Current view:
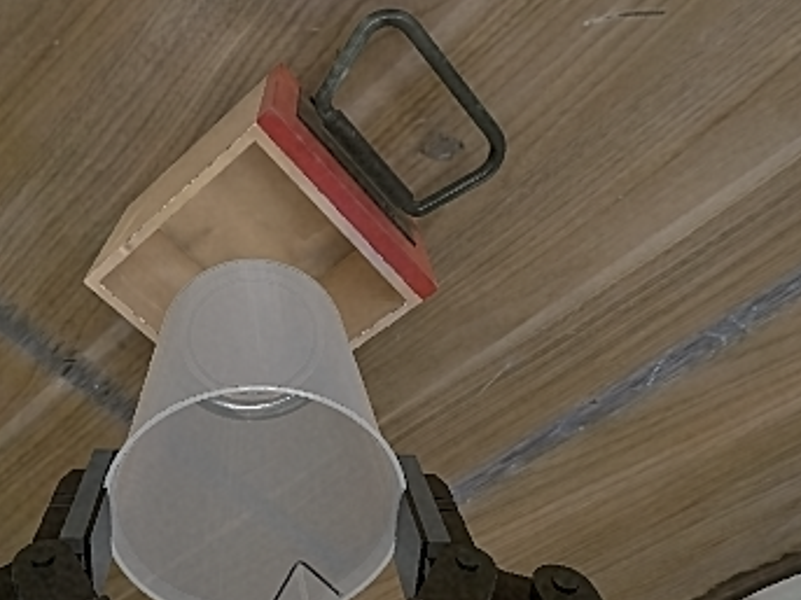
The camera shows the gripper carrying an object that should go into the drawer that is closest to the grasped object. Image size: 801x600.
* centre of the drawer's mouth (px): (252, 292)
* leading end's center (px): (252, 336)
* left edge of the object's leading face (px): (172, 327)
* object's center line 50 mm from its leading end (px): (254, 411)
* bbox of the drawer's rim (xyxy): [97, 139, 408, 413]
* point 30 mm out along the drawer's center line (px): (247, 327)
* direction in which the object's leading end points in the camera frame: [-0.05, -0.40, 0.91]
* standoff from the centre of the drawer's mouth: 59.7 mm
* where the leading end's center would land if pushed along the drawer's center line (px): (262, 263)
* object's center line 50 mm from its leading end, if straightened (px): (240, 425)

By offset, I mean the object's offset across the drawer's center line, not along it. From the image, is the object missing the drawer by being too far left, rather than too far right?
No

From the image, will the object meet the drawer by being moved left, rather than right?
Yes

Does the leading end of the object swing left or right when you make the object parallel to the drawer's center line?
right

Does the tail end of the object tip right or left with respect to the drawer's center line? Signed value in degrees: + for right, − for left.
4

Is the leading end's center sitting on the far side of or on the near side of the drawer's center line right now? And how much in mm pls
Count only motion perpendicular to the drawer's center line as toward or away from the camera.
near side, 15.8 mm

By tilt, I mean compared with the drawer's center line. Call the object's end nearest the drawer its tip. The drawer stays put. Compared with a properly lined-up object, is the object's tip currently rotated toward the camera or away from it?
The tip is rotated 7° away from the camera.

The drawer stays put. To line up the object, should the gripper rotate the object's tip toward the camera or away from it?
Rotate the tip 7° toward the camera.
